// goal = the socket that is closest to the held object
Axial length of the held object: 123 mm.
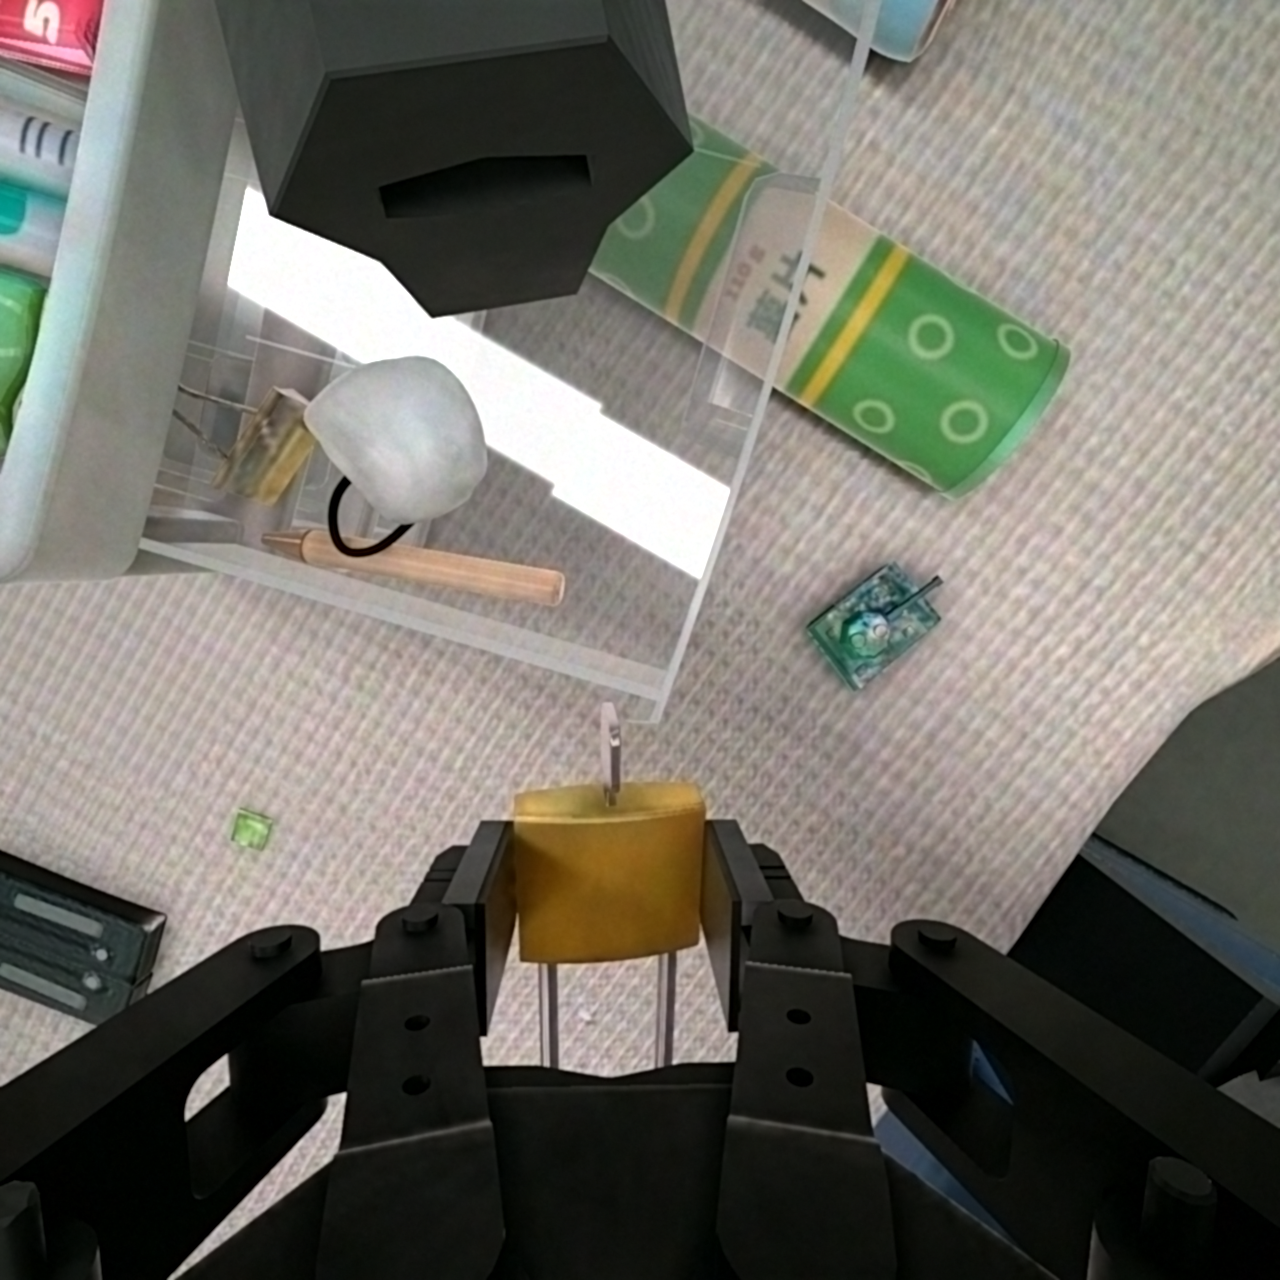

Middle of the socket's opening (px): [488, 185]
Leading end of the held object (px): [610, 713]
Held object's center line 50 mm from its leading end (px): [608, 933]
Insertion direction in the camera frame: [-0.21, -0.97, -0.10]
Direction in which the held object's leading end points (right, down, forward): [0.02, -0.95, -0.31]
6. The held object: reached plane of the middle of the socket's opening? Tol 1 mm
No
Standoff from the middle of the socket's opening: 101.4 mm
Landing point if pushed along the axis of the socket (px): [487, 152]
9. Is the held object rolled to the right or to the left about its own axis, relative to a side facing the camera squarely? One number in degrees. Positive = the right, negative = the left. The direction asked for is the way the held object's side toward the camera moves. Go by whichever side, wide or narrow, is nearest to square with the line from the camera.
7.0
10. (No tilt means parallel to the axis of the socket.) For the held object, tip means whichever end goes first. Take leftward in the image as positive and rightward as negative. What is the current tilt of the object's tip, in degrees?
-11.7°
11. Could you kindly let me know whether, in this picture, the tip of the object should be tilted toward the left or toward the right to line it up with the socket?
The tip should be tilted toward the left.
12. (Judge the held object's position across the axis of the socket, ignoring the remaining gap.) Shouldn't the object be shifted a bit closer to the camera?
No
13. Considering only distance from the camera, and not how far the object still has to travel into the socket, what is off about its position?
It is too close to the camera
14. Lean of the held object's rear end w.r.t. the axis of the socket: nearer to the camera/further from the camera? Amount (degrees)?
Further, 13.7 degrees
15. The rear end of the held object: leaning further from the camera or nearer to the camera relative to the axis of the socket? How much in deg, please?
Further, 13.7 degrees
